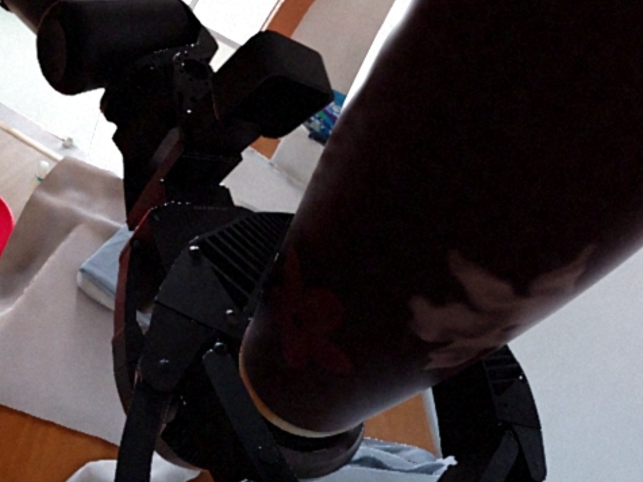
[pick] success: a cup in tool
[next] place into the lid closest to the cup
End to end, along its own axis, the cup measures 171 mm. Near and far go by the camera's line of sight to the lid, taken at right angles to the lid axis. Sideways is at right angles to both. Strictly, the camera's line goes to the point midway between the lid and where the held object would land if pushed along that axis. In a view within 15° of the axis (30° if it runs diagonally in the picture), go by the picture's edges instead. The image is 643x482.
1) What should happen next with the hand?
Tilt the cup's rear end 13 degrees away from the camera, pivoting on its bottom. Then guide it straight in.
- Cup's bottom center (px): [307, 370]
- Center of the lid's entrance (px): [295, 384]
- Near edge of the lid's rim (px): [254, 428]
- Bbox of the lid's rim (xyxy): [225, 326, 356, 451]
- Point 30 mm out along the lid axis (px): [327, 350]
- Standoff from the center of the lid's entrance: 12.7 mm
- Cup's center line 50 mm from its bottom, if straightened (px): [369, 301]
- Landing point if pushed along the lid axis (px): [294, 384]
